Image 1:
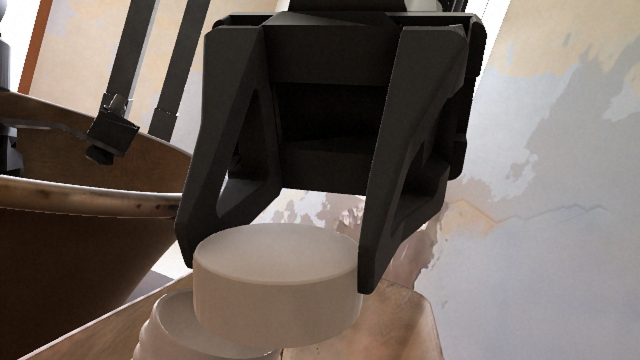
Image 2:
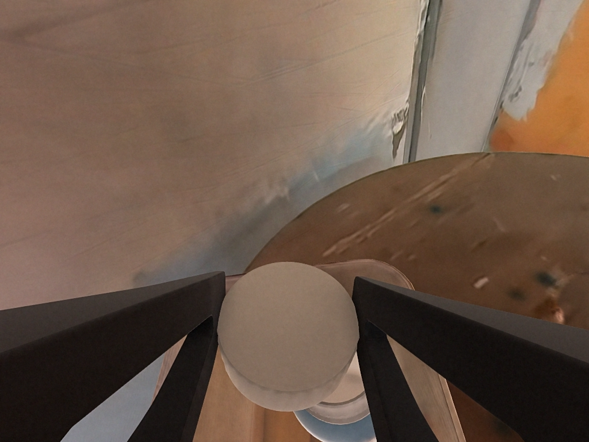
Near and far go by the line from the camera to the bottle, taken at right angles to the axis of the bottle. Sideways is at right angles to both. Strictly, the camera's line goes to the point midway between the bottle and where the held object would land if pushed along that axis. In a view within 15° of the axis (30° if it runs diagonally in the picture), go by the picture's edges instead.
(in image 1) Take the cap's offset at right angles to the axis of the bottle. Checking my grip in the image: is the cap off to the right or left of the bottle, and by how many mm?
Right, 12.3 mm

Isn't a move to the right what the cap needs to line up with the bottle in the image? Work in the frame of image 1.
No

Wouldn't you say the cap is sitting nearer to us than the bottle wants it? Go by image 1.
Yes

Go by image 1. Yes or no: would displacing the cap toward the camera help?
No

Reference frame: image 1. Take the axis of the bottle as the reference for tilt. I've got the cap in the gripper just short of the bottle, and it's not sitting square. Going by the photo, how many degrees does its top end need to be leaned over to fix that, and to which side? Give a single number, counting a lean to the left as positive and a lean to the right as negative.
-16°

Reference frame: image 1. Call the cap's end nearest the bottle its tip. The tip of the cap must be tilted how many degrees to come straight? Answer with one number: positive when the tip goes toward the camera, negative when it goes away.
+5°
